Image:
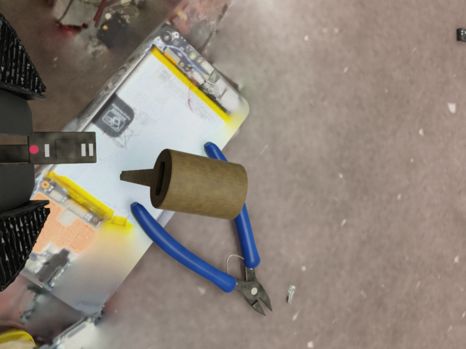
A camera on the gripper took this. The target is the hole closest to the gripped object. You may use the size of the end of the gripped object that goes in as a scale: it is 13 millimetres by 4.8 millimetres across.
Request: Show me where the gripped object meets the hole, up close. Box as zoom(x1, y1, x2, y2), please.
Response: zoom(0, 0, 280, 280)
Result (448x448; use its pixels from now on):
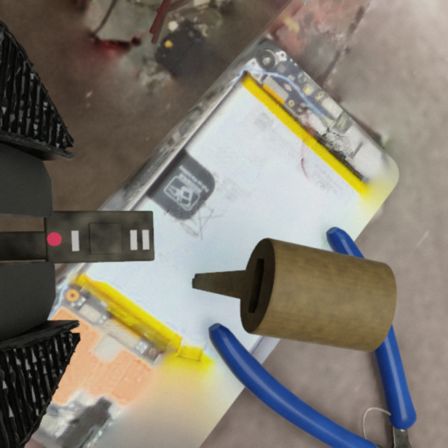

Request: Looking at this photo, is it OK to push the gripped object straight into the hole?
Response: Not yet. Swing the gripped object's rear end 13° toward the top of the picture, pivoting on its leading end. Move the gripped object 7.8 mm toward the bottom of the picture and 2.1 mm away from the viewer. Then slide it straight in.
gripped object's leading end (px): (152, 235)
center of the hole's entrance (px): (256, 285)
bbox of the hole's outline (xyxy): [248, 257, 264, 313]
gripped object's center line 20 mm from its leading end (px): (70, 236)
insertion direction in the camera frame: [0.88, 0.18, 0.45]
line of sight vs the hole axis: 71°
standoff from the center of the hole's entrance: 31.0 mm
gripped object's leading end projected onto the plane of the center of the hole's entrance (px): (264, 258)
